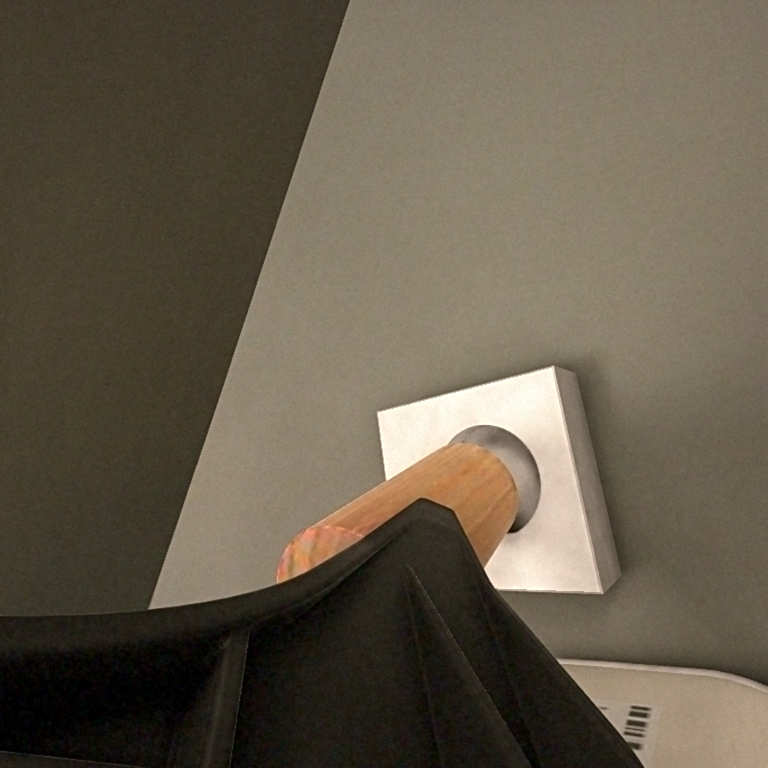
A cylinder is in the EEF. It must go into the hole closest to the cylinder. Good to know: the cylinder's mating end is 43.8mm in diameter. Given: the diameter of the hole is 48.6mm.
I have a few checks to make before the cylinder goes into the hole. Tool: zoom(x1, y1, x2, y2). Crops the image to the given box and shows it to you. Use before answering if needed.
zoom(390, 400, 640, 650)
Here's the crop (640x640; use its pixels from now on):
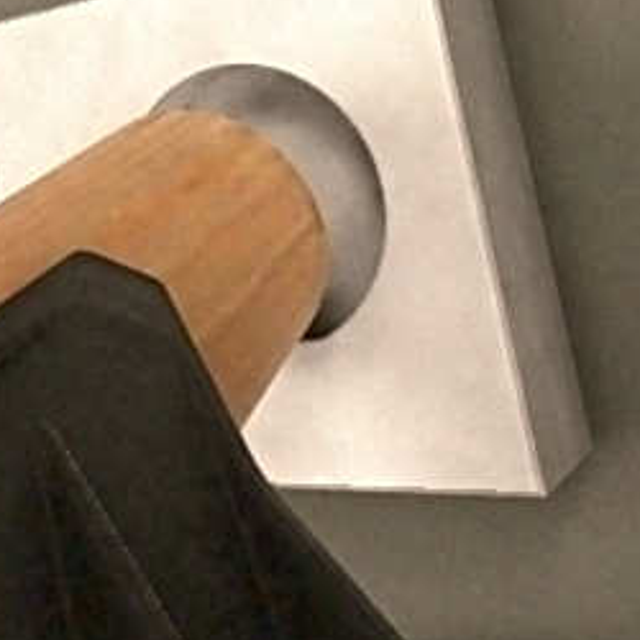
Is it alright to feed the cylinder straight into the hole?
Not yet. Tilt the cylinder's back end 13.5° toward the top of the picture and 6.3° further from the camera, pivoting on its leading end. Move the cylinder 3.7 mm toward the top of the picture and 5.4 mm nearer to the camera. Then guide it straight in.
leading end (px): x=194, y=239
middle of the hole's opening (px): x=244, y=206
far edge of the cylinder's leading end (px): x=81, y=263
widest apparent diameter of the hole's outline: 296 px
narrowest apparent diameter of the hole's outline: 258 px
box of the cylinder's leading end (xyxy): [74, 109, 328, 366]
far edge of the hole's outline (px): x=125, y=230
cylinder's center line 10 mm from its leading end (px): x=174, y=259
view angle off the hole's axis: 27.1°
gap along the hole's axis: 9.4 mm
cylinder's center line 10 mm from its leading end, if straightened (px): x=164, y=245
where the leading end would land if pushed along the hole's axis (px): x=221, y=233
